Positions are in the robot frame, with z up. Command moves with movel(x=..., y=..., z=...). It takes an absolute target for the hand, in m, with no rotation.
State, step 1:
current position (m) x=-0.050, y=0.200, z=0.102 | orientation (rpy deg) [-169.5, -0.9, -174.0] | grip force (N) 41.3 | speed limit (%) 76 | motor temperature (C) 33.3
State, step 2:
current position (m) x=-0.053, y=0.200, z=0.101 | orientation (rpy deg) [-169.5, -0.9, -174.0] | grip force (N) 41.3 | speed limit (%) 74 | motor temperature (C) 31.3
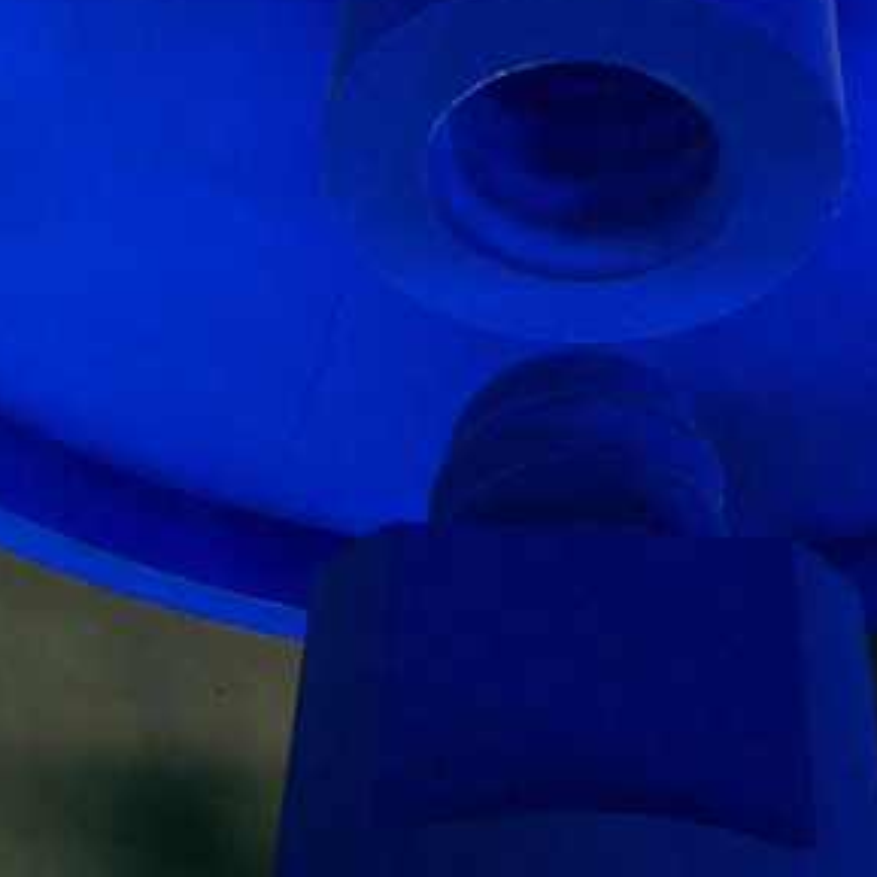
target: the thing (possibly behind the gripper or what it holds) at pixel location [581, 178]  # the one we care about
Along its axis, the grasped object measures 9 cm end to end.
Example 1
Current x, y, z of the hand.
x=-0.053, y=0.200, z=0.101
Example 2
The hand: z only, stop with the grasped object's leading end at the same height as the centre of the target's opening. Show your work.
Now at x=-0.053, y=0.200, z=0.101
Move by x=0.000, y=0.000, z=-0.021
x: -0.053 + 0.000 = -0.053
y: 0.200 + 0.000 = 0.200
z: 0.101 - 0.021 = 0.080
Final answer: movel(x=-0.053, y=0.200, z=0.080)
